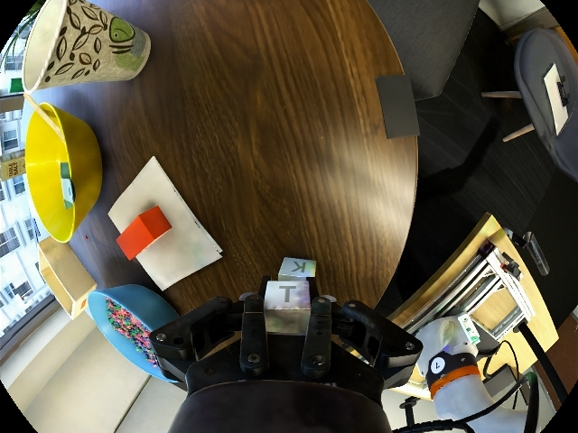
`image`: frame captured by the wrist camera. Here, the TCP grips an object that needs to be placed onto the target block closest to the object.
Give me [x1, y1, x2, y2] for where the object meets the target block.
[230, 230, 360, 360]
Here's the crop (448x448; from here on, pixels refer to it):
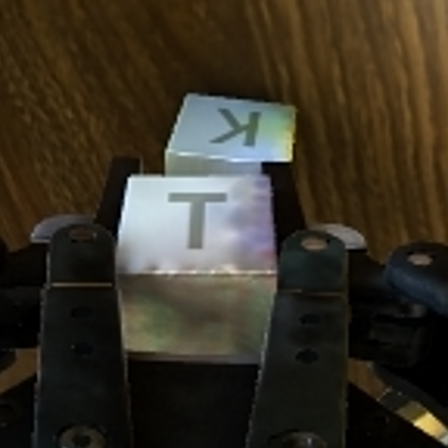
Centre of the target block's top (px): x=223, y=207
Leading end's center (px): x=200, y=228
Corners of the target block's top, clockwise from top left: x=164, y=151, x=289, y=166, x=279, y=258, x=163, y=243
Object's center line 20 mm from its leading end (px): x=196, y=291
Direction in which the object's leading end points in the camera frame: [0.03, -0.33, 0.95]
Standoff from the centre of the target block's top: 20 mm
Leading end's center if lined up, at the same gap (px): x=210, y=261
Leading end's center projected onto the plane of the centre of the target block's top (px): x=214, y=175
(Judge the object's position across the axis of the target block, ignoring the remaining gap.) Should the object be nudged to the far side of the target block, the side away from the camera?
Yes
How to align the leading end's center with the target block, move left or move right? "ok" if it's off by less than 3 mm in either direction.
Right
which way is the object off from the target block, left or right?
left
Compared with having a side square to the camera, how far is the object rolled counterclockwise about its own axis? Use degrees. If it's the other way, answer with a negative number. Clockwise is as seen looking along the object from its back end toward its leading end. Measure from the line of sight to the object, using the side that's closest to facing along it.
2.9
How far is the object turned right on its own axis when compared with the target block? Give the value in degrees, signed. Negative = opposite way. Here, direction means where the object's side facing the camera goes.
-2.6
